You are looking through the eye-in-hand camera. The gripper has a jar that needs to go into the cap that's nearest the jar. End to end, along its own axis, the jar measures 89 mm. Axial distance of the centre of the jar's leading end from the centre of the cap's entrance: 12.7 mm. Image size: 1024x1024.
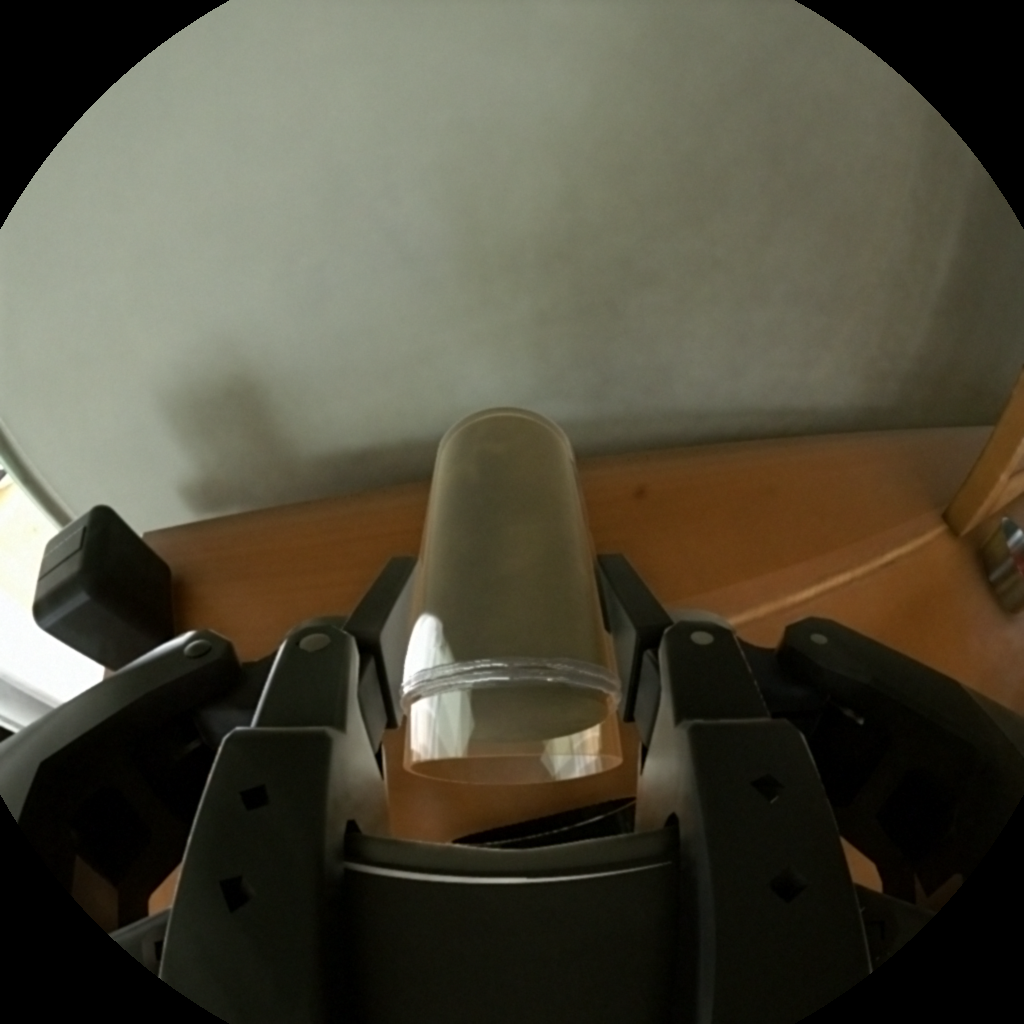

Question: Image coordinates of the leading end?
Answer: (513, 773)

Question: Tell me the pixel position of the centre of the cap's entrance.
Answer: (545, 823)

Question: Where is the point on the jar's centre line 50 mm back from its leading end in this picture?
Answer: (507, 560)

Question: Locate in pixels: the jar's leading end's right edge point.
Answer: (620, 763)

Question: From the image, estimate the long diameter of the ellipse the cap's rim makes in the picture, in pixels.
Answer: 192 px

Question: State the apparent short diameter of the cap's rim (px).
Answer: 17 px

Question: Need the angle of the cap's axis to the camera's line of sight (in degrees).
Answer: 85 degrees

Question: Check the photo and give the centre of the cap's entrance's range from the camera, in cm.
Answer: 9.9 cm

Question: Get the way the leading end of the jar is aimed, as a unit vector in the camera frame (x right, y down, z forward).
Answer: [0.03, 0.71, -0.71]

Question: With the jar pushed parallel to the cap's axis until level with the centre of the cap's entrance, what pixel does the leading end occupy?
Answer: (529, 836)

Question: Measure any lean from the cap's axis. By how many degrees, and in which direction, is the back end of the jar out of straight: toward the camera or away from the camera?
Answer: 6°, away from the camera

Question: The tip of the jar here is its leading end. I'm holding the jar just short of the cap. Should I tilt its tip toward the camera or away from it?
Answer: Away from the camera.

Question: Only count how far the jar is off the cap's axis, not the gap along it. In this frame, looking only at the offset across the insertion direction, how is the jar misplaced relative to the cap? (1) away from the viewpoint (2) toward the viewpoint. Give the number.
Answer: 2

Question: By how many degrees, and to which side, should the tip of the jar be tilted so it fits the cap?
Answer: 11° to the right
